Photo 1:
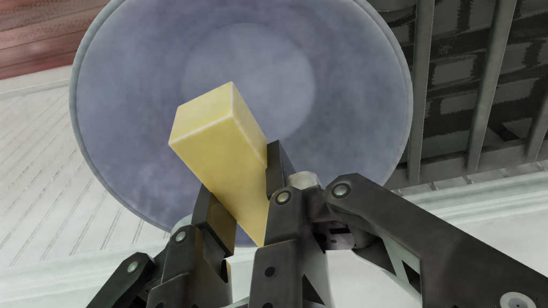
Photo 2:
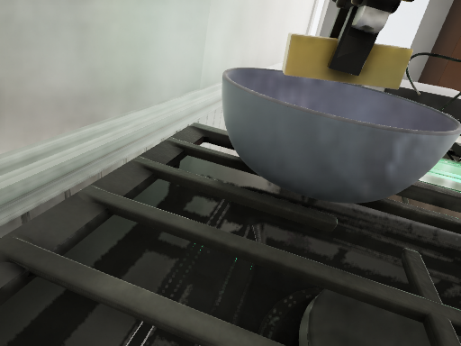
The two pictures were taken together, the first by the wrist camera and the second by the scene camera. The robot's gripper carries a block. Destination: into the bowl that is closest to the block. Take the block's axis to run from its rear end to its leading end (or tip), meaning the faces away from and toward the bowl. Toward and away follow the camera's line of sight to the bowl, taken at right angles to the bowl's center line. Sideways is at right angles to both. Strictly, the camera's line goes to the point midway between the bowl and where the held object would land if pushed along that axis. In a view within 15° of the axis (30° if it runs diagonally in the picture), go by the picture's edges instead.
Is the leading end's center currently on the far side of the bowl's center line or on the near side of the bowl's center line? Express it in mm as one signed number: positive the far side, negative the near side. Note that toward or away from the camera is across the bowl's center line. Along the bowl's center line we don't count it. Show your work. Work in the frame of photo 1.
Photo 1: leading end at x=248, y=158, bowl at x=248, y=146
Photo 2: leading end at x=336, y=79, bowl at x=332, y=92
Let g be the gap along the axis, d the offset away from photo 1's camera, and s the offset to the right in photo 1
s ≈ -0.1 mm
In photo 1 it looks 6.2 mm out along the axis: 0.58 g + 0.81 d = 6.2
In photo 2 it looks 10.0 mm out along the axis: 0.99 g + 0.03 d - 0.12 s = 10.0
Solving: g = 10.1 mm, d = 0.4 mm
Final answer: 0.4
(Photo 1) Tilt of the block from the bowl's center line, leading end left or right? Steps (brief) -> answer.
Leading end at x=248, y=158
20 mm back along its center line: x=250, y=187
If it were straight, that would be at x=248, y=186
The difference has a component of 2.7 px right
At about 2.25 px/mm, that's 2.7 / 2.25 = 1.2 mm
Its rear end leans asin(1.2 / 20) = 3° that way, so its leading end points left
Final answer: Left
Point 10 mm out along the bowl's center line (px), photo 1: x=248, y=157
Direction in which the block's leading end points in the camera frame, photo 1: [-0.11, -0.63, 0.77]
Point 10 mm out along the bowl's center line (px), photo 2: x=337, y=79
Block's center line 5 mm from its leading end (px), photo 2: x=338, y=72
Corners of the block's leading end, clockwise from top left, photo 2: x=281, y=69, x=384, y=82, x=399, y=90, x=283, y=75
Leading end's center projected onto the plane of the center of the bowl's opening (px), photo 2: x=332, y=92
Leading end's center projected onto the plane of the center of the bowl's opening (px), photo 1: x=248, y=146
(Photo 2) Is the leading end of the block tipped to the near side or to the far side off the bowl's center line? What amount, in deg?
Far side, 3°
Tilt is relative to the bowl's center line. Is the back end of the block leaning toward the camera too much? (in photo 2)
Yes
